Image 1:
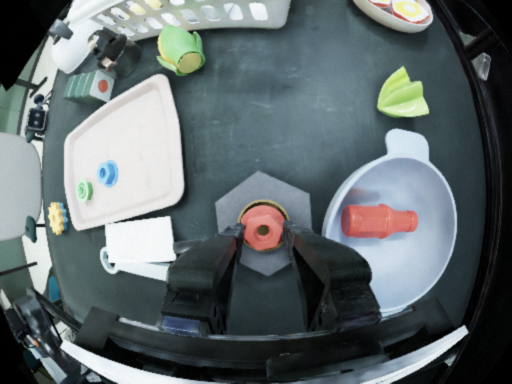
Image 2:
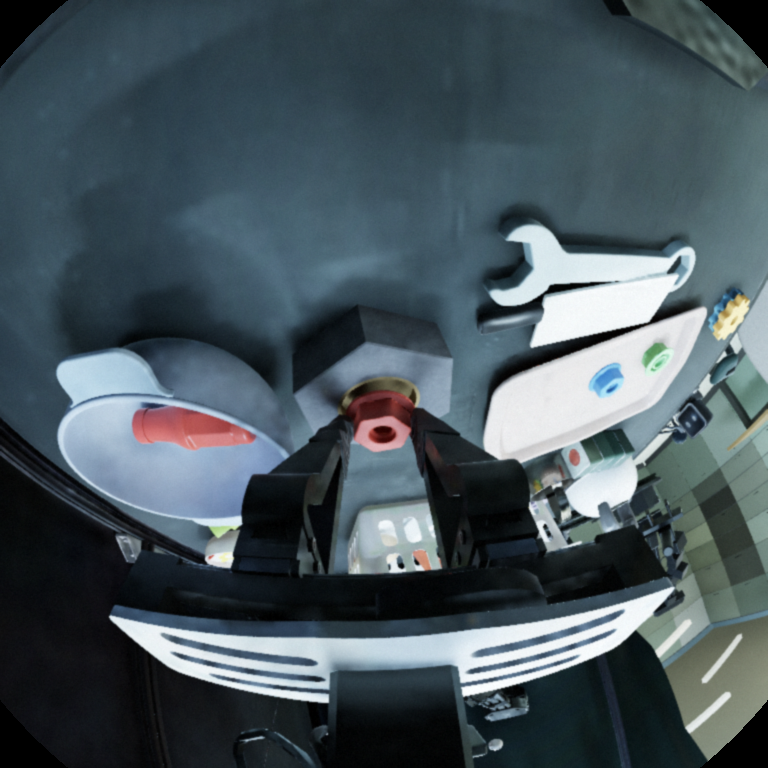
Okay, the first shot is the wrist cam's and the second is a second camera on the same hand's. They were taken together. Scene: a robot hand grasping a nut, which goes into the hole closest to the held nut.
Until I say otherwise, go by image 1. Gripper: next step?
Swing the nut's tail end 8 deg left and 8 deg up in the image, pivoting on its leading end. Then slide it straight in.
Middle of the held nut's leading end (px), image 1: [262, 227]
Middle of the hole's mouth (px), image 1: [263, 226]
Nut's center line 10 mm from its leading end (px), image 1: [263, 232]
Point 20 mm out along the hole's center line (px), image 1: [260, 231]
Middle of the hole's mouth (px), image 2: [379, 405]
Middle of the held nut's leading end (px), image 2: [381, 414]
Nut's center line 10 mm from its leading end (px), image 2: [382, 430]
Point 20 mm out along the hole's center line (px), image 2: [387, 439]
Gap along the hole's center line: 6 mm
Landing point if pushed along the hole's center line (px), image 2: [378, 405]
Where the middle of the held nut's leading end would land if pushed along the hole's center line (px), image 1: [263, 225]
